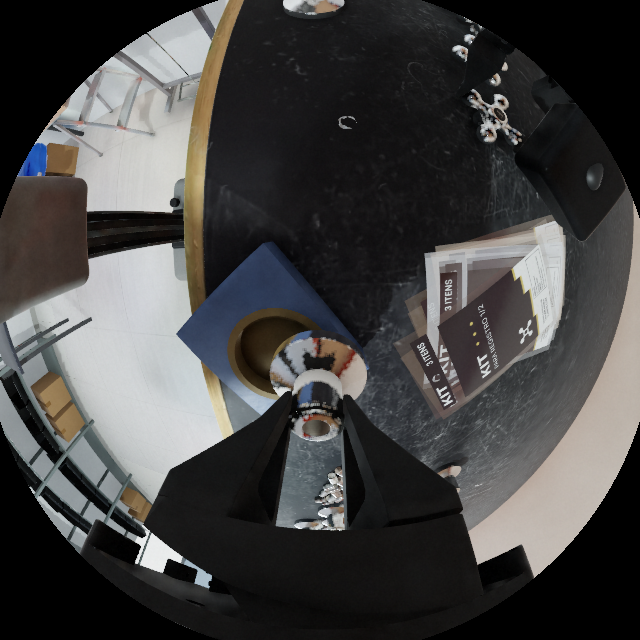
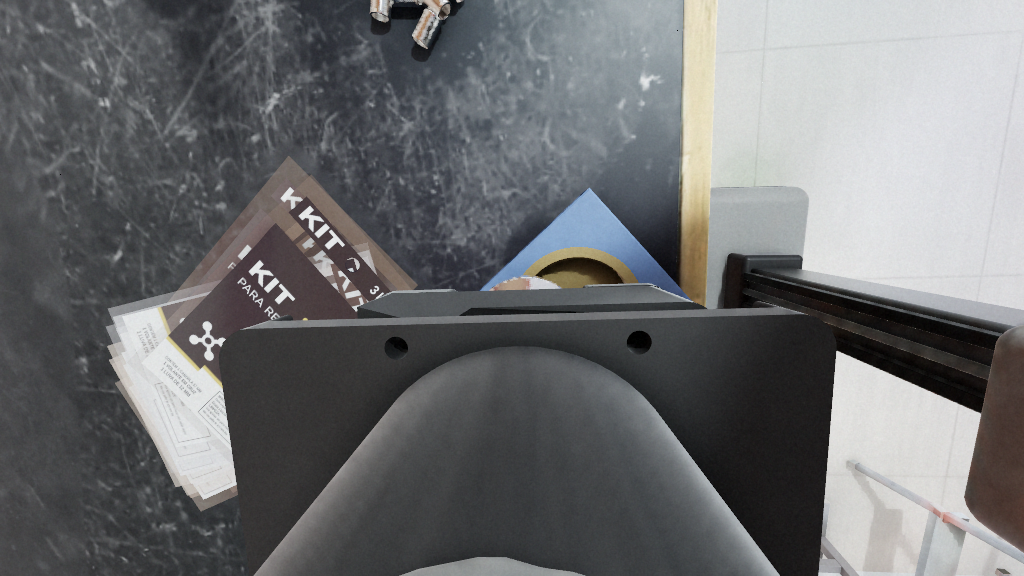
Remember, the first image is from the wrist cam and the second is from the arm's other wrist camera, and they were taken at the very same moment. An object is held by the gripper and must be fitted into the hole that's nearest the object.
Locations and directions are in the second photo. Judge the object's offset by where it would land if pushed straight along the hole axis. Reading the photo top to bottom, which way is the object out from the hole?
Toward the bottom
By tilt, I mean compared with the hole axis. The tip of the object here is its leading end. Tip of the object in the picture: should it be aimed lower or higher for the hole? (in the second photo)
higher
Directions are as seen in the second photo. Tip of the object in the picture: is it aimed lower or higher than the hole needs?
lower
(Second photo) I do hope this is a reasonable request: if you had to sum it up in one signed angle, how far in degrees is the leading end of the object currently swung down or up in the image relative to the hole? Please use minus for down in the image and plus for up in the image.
-5°
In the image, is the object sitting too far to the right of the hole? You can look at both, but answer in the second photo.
No
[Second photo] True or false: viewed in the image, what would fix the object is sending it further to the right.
True
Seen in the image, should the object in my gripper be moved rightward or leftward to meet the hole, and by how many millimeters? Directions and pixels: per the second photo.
Rightward, 26.8 mm
